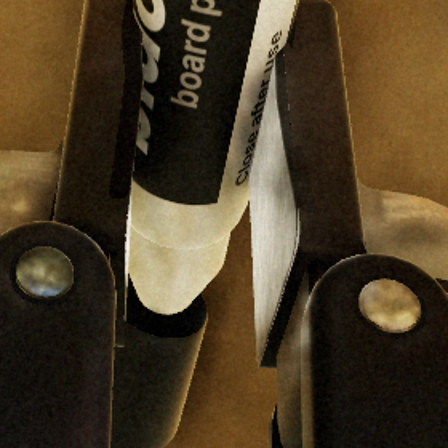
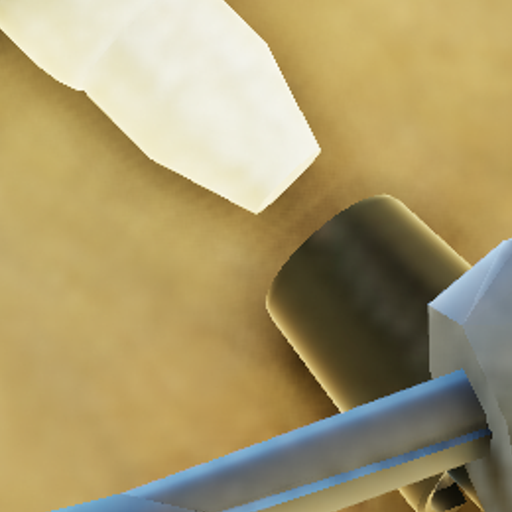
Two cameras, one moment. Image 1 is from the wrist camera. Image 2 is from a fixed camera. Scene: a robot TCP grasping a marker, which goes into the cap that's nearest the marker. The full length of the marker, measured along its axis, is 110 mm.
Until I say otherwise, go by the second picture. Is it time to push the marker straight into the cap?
No. Swing the marker's rear end 2° right and 15° farther from the camera, pivoting on its leading end. Shift the marker 1.5 mm left and 4.4 mm farther from the camera. Then slide it straight in.
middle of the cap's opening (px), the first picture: (158, 302)
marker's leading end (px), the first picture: (165, 290)
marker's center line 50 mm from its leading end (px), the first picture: (211, 18)
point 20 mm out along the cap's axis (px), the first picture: (195, 199)
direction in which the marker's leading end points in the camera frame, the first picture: [-0.08, 0.72, 0.68]
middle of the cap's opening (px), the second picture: (332, 256)
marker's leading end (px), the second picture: (287, 181)
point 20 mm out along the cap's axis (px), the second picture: (192, 100)
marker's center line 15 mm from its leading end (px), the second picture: (169, 61)
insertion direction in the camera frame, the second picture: [0.64, 0.71, -0.29]
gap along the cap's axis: 6.5 mm
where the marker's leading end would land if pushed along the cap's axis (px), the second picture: (334, 233)
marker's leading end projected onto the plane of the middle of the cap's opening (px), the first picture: (153, 323)

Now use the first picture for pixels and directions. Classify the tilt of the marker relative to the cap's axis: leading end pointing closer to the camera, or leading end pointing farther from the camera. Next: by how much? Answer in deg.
farther, 14°

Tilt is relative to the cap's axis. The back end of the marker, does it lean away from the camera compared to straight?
No
